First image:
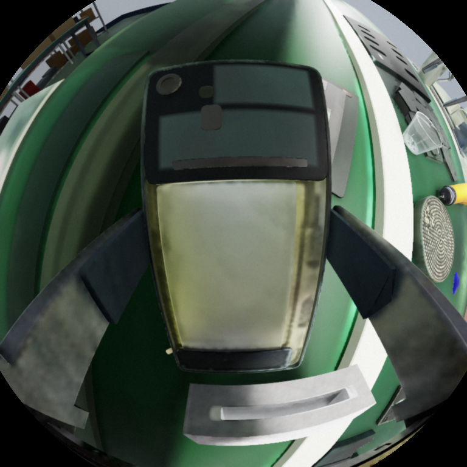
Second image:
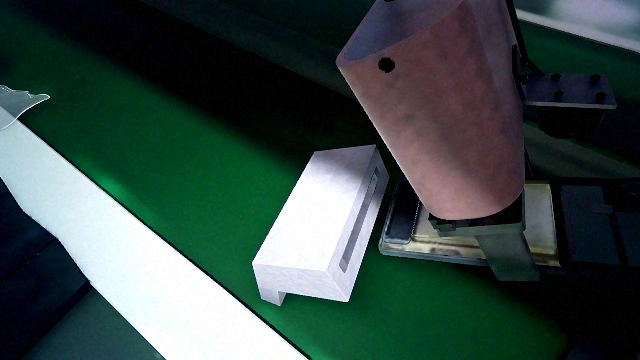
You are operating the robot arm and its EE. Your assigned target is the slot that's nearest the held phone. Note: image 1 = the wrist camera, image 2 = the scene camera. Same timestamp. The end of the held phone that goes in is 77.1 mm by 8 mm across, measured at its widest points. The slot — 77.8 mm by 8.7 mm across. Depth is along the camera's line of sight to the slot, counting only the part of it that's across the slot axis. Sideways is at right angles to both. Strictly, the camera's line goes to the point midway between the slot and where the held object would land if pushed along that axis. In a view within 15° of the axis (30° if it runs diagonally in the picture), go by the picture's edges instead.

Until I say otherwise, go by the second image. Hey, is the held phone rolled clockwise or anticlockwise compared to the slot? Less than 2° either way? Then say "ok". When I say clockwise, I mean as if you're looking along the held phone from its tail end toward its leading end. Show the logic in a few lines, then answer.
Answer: Across its leading end, its midline runs from [378, 251] to [398, 180]
Matched to the slot, that would run from [378, 251] to [398, 180]
So it's rolled about 0°
Answer: ok
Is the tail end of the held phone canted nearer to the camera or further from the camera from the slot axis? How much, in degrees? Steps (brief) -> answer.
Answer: If it were straight, the held phone would be seen about 68° from end-on
It's seen about 73° from end-on
Its tail end leans 73 - 68 = 5° further from the camera, so its leading end points nearer to the camera
Answer: further, 5°
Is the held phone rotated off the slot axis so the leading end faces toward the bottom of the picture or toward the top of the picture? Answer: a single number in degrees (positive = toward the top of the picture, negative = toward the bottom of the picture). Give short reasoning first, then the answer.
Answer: Leading end at [388, 212]
50 mm back along its center line: [455, 216]
If it were straight, that would be at [454, 212]
The difference has a component of 3.6 px toward the bottom of the picture
At about 1.39 px/mm, that's 3.6 / 1.39 = 2.6 mm
Its tail end leans asin(2.6 / 50) = 3° that way, so its leading end points toward the top of the picture
Answer: 3
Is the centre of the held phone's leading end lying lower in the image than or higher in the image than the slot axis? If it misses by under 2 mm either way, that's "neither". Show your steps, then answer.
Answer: Leading end at [388, 212], slot at [362, 214]
Gap along the axis ≈ 3.6 mm
Pushed straight in, it lands at [384, 212]
Its miss has a component of 1.8 px toward the top of the picture
Scale that way ≈ 1.33 px/mm
Offset = 1.8 / 1.33 = 1.4 mm
Answer: neither
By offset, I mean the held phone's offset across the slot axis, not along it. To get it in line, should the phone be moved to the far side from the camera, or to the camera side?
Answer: To the camera side, 40.7 mm.
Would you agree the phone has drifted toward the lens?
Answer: No
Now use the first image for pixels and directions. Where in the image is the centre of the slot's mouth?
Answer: [289, 408]
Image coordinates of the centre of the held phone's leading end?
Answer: [240, 369]
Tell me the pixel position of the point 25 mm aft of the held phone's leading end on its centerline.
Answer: [239, 345]
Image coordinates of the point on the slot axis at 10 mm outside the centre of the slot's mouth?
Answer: [293, 403]
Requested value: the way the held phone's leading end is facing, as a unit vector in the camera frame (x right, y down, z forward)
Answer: [0.02, 0.97, 0.24]
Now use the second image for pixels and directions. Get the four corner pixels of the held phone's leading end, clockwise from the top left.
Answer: [397, 177], [399, 183], [379, 254], [376, 247]
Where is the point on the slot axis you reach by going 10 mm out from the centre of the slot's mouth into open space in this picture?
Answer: [375, 214]
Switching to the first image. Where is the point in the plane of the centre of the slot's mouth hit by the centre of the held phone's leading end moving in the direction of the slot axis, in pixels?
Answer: [239, 371]
